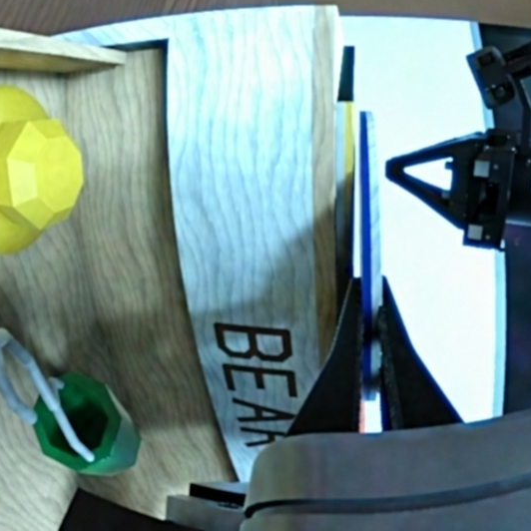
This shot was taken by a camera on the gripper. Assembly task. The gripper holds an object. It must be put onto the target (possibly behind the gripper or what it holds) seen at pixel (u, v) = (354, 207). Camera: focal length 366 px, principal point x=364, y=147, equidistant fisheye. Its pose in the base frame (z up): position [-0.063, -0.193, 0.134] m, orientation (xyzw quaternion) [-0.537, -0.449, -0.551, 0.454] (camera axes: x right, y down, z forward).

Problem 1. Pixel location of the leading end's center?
x=359, y=256
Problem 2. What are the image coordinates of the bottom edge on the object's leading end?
x=361, y=388
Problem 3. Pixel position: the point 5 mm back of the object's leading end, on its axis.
x=369, y=255
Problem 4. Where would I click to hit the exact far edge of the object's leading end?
x=358, y=249
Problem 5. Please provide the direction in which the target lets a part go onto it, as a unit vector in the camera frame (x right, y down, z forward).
[-1.00, -0.01, -0.02]
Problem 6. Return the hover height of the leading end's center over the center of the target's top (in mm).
3
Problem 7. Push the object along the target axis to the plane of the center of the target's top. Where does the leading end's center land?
x=354, y=256
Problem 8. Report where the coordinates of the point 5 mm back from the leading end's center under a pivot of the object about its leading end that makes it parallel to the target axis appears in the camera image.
x=369, y=256
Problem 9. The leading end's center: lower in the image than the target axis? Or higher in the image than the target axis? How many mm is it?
25 mm lower
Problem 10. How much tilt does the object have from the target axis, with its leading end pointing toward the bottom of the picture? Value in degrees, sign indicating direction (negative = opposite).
0.6
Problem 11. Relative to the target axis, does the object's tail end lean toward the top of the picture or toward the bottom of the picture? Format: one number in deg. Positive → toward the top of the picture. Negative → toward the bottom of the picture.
0.6
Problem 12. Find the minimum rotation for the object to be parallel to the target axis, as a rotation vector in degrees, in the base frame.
[0, 1, 0]
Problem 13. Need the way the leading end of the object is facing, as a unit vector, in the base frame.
[0.01, 0.00, -1.00]
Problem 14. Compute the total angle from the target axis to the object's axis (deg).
0.6
